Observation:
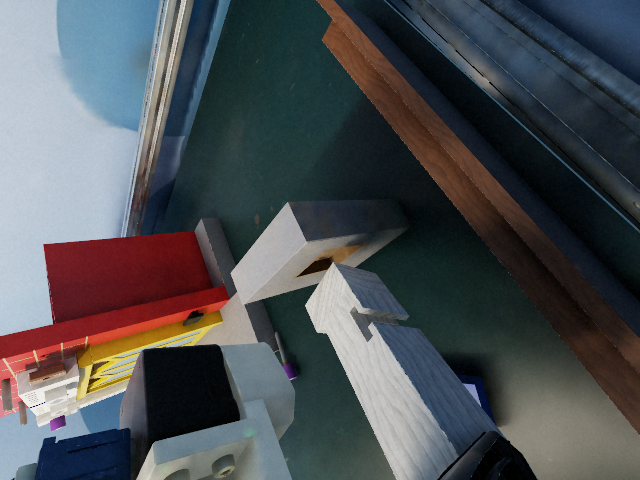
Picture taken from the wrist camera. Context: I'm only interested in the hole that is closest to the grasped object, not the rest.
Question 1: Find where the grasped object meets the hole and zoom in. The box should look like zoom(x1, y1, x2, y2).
zoom(210, 180, 510, 480)
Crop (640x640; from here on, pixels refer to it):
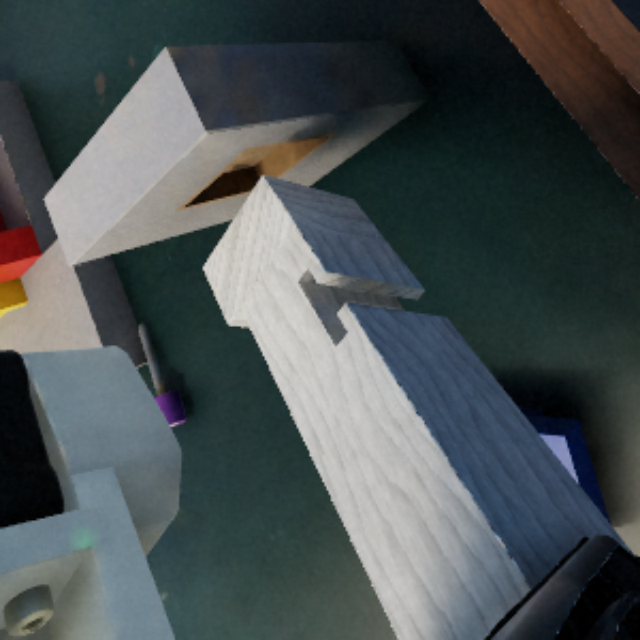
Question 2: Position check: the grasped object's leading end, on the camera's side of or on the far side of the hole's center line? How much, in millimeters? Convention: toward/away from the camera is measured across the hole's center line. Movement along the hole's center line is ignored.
Hard to tell from this view: probably between 10 mm to the camera's side and 4 mm to the far side. I'd look again from closer, or from another side.
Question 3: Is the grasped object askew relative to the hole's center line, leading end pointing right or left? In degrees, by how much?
Left, 4.2 degrees
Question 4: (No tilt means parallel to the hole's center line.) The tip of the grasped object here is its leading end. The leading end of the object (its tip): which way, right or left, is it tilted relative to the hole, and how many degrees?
Left, 4.2°
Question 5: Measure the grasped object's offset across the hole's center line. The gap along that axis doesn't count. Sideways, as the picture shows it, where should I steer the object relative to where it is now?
Further right
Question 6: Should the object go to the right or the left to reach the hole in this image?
The right
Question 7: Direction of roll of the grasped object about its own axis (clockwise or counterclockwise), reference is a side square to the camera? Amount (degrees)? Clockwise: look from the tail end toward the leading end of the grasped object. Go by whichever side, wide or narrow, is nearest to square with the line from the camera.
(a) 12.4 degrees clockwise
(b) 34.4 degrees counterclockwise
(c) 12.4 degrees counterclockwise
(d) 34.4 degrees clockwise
b
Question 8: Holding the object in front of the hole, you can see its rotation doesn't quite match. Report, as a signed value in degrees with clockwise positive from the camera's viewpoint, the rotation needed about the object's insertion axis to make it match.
-8.0 degrees
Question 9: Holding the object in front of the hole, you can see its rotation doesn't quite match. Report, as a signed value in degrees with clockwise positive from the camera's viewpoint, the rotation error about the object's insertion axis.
+8.0 degrees
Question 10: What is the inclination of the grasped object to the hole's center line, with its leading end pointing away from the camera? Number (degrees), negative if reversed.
32.1
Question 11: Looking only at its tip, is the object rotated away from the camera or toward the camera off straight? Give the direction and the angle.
Away from the camera, 32.1°
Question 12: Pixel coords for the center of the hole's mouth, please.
(257, 171)
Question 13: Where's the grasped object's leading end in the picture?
(279, 232)
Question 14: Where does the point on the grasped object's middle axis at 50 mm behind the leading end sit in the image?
(348, 346)
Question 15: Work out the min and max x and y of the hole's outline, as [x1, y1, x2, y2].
[183, 135, 330, 207]
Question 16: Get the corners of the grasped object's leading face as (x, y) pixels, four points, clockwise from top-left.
(262, 173), (353, 198), (293, 282), (202, 267)
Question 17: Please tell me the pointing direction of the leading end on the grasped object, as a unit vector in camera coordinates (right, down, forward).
[-0.35, -0.54, 0.77]
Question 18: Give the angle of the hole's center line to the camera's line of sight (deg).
76.3 degrees
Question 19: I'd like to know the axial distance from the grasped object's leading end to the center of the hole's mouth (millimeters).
25 mm
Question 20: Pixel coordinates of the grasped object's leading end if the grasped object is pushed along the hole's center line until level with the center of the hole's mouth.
(248, 170)
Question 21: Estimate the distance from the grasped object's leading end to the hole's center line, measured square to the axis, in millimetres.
8 mm
